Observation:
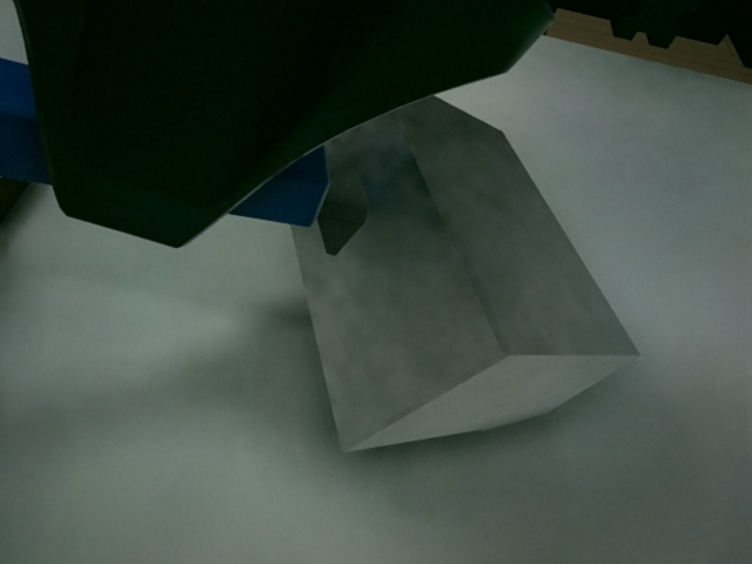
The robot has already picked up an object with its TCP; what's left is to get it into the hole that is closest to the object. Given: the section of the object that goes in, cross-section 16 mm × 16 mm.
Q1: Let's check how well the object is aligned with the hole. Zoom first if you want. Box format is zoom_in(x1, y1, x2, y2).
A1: zoom_in(250, 80, 460, 290)
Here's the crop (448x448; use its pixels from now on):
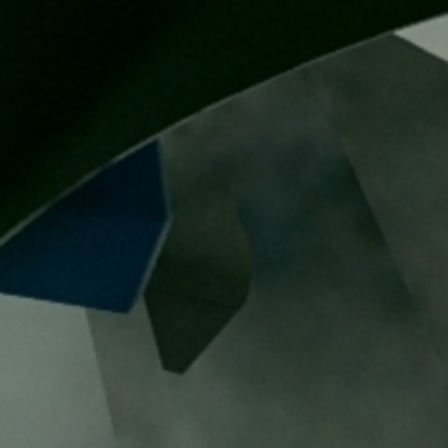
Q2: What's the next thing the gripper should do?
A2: Swing the object's rear end 4° toward the top of the picture and 15° toward the viewer, pivoting on its leading end. Shift the object 3.8 mm toward the bottom of the picture and 4.5 mm toward the viewer. Then slide it straight in.
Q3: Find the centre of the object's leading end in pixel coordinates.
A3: (152, 223)
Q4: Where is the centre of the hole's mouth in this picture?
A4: (192, 273)
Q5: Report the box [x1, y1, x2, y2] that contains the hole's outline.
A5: [134, 153, 262, 390]
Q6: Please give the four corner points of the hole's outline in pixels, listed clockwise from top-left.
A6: (216, 153), (262, 283), (168, 390), (134, 265)
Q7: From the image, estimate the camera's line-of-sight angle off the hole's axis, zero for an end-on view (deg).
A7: 58°
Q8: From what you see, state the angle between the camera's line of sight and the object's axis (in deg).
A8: 76°
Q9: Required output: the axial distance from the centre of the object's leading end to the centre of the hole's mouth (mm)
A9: 3.3 mm
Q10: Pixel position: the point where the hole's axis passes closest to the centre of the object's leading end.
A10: (164, 266)
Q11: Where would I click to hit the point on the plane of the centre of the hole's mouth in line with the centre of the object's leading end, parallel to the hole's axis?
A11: (179, 231)
